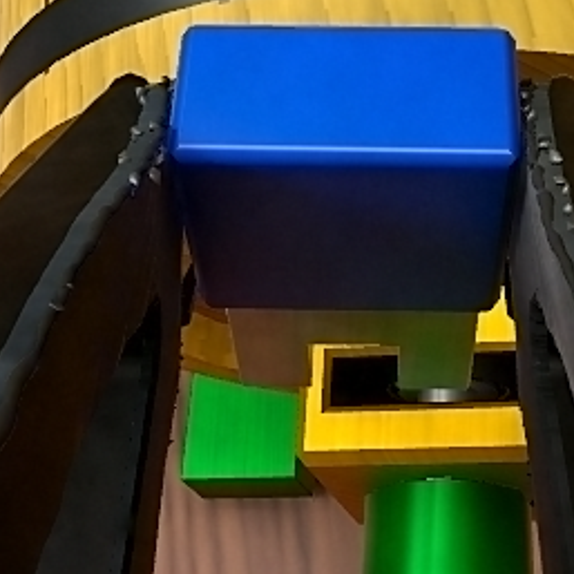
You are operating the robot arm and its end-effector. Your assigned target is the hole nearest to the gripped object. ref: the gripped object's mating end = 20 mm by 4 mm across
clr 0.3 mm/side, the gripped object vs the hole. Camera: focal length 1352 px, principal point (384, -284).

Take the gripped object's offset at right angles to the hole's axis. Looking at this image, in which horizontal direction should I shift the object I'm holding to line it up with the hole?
To the right.
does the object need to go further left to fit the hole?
no
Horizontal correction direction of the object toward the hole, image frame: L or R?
R
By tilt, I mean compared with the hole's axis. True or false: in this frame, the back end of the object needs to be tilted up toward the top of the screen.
False
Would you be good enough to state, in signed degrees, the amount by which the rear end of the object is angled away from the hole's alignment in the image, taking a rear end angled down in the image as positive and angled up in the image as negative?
-2°
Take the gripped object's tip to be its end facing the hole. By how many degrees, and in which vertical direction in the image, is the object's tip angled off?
2° down
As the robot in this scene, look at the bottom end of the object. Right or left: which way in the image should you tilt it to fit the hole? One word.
right
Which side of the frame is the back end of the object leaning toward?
Right
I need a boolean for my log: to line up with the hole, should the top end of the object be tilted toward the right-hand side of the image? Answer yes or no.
no
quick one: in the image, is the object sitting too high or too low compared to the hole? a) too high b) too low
b
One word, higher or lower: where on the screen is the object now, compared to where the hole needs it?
lower
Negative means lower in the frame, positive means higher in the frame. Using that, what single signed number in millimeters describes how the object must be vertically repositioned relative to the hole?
+6.8 mm
